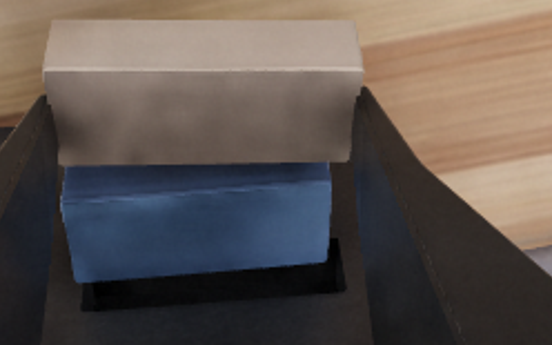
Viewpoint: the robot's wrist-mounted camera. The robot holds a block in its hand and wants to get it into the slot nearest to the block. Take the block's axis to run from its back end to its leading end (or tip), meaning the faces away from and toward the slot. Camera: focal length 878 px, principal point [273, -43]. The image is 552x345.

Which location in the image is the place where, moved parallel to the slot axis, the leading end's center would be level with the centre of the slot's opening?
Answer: [214, 261]

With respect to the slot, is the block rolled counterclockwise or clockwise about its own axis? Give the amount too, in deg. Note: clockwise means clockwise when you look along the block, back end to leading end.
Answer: 1° clockwise

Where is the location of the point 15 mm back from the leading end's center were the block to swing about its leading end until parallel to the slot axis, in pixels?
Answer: [201, 86]

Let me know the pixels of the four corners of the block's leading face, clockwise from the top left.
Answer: [66, 114], [342, 111], [349, 164], [57, 168]

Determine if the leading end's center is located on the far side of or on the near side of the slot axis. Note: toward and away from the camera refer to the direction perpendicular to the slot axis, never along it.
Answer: Far side

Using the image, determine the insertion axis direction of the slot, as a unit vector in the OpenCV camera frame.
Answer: [0.01, 0.82, 0.58]

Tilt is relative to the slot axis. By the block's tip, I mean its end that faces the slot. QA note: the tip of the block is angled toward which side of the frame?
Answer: Left

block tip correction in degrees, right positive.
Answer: 3

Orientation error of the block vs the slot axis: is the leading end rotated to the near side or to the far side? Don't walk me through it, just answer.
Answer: Far side

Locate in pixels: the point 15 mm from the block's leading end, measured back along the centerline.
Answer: [205, 91]

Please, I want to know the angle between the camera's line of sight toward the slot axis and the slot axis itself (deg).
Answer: 35

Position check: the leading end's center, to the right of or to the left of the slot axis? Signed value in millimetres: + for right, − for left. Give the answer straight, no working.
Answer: 0.4

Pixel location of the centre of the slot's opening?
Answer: [214, 273]

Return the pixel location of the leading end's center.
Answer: [205, 138]

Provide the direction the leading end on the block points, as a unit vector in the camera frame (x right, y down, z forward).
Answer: [-0.05, 0.77, 0.64]
